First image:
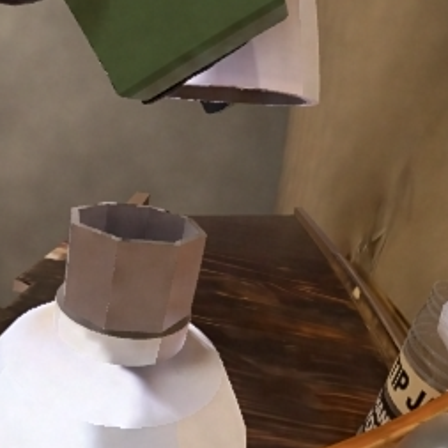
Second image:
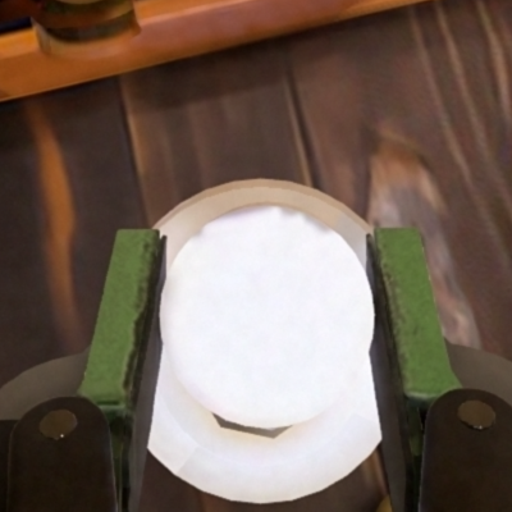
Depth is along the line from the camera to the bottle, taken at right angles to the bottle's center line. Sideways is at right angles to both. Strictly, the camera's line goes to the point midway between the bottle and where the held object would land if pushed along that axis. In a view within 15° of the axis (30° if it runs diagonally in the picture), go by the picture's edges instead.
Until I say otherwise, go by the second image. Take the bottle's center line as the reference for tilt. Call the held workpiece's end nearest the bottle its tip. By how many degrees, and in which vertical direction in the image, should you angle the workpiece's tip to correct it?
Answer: 4° down

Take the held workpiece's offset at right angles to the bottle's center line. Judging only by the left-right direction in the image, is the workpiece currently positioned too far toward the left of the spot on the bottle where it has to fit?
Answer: No

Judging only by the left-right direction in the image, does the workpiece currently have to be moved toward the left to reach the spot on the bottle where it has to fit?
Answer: Yes

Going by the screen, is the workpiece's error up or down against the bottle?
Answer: The error is up on the screen.
